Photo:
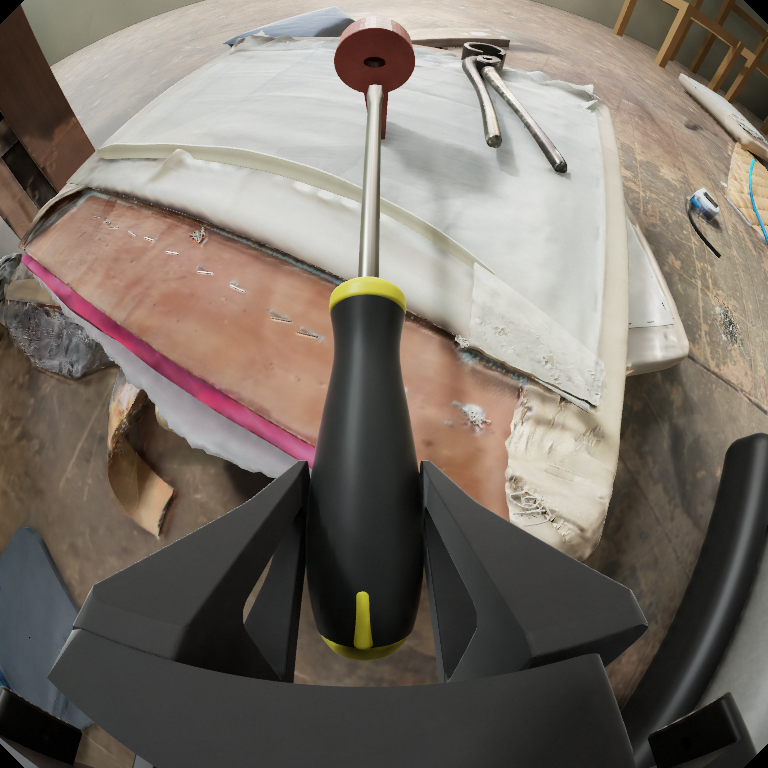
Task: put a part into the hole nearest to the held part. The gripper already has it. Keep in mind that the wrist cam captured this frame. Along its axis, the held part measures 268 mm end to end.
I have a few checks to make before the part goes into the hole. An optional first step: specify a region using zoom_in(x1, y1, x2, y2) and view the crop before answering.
zoom_in(320, 30, 420, 130)
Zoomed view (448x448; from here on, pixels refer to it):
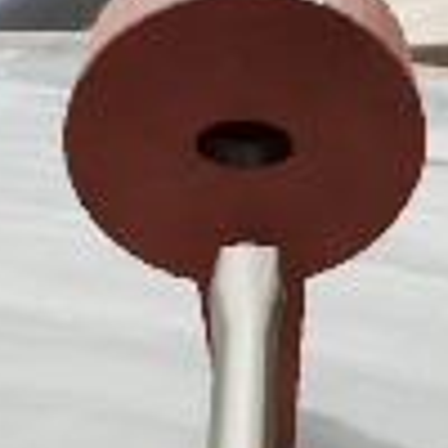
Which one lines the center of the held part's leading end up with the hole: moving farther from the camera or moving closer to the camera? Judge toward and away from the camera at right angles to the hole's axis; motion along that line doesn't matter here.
Closer
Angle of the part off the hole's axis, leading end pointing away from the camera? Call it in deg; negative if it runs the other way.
-2.3
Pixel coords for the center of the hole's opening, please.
[244, 144]
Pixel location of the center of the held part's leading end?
[249, 249]
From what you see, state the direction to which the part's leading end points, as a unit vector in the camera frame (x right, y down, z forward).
[0.00, -0.96, 0.28]
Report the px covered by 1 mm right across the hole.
7.3
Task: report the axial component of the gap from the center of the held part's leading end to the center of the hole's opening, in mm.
17.8 mm
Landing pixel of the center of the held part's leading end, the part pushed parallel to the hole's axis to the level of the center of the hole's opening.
[250, 203]
